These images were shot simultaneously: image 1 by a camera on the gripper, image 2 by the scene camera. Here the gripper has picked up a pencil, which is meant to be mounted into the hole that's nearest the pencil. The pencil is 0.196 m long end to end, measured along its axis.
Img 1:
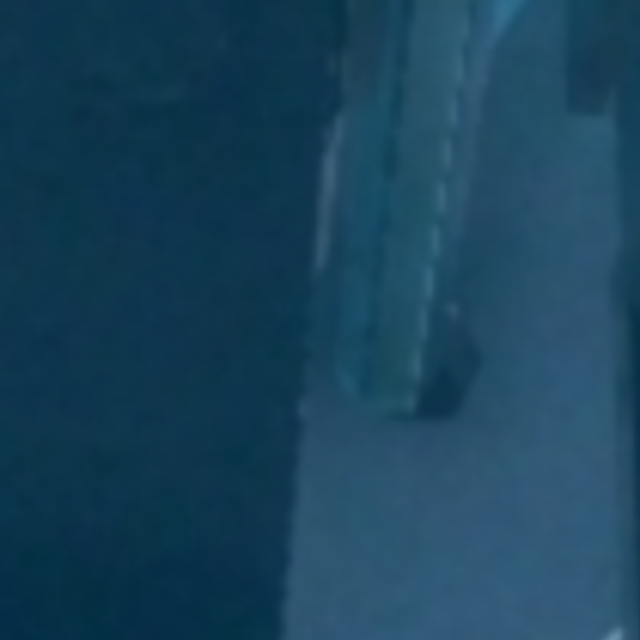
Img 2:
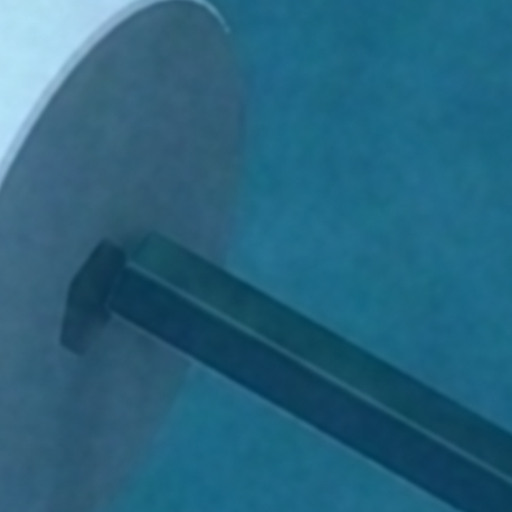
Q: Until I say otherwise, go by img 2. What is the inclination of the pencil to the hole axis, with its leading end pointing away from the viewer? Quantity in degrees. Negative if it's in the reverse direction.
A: -12

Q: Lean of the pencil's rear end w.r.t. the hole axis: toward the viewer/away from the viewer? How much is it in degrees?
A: Away, 12°

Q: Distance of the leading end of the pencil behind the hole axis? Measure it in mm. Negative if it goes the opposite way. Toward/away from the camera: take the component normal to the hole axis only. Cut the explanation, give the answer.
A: 0.4

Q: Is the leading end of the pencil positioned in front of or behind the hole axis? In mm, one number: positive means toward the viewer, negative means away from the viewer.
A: -0.4

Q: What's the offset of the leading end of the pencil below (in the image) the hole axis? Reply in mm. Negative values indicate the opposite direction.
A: -3.1

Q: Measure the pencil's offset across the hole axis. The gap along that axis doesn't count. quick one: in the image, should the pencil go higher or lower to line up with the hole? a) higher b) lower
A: b
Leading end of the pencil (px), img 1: x=387, y=370
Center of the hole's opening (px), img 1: x=418, y=358
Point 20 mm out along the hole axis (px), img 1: x=435, y=288
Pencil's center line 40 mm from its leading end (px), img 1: x=424, y=70
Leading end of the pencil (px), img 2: x=130, y=271
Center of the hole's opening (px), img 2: x=92, y=297
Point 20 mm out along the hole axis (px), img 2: x=308, y=377
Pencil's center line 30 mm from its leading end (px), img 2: x=448, y=452
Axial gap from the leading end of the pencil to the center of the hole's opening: 2.2 mm
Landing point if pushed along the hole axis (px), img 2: x=107, y=262
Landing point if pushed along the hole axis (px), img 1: x=385, y=377

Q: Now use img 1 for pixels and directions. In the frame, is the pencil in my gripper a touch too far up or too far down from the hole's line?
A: down

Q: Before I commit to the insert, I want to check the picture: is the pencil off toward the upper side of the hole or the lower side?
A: It's off toward the lower side in the picture.
